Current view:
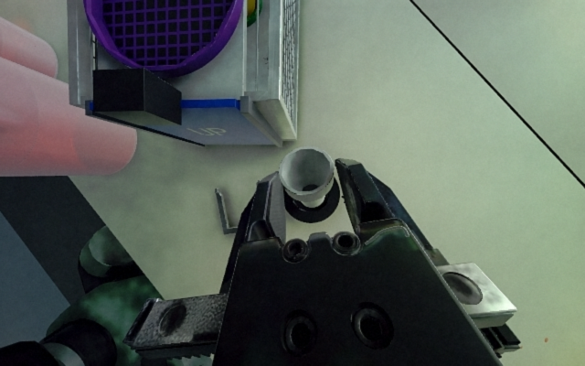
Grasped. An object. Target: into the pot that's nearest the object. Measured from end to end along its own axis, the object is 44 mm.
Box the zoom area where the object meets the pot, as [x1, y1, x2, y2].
[270, 150, 370, 250]
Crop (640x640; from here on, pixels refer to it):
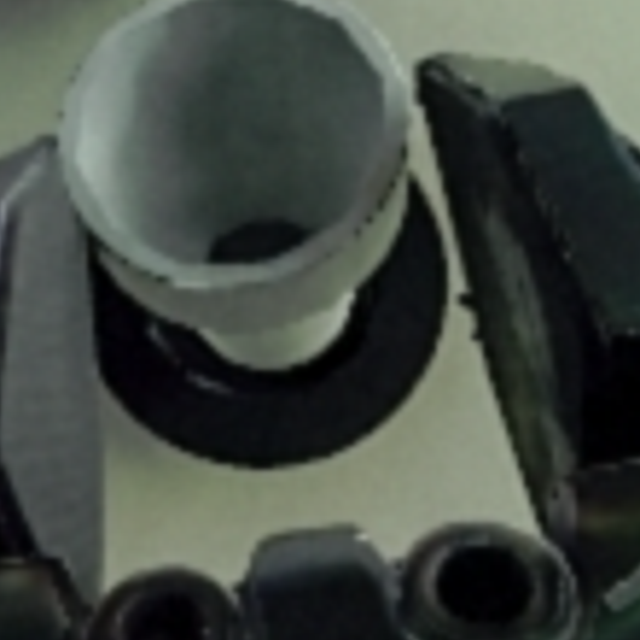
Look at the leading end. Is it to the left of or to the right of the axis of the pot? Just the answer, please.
Right
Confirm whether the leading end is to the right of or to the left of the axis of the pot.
Right
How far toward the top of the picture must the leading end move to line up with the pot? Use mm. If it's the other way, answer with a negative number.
0.5
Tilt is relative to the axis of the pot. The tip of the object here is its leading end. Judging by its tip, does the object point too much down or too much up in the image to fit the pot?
down
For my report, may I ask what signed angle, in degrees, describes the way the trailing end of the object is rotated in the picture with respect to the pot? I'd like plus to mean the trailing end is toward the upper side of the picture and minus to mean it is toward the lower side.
+27°
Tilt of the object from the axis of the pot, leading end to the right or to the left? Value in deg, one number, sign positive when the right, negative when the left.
5
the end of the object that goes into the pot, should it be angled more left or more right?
left
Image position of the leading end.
(269, 292)
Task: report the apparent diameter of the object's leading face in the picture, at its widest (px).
162
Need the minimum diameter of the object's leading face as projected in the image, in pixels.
151
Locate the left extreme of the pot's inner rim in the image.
(143, 281)
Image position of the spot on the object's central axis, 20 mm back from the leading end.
(254, 227)
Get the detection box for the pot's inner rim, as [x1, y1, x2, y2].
[145, 168, 372, 396]
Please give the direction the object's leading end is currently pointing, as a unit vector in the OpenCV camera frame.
[0.18, 0.42, 0.89]
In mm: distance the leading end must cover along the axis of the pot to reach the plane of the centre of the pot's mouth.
Unclear when looking along the axis: about 5 to 22 mm. A side view would settle it.
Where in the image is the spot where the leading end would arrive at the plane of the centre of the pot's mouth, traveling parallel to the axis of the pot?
(269, 286)
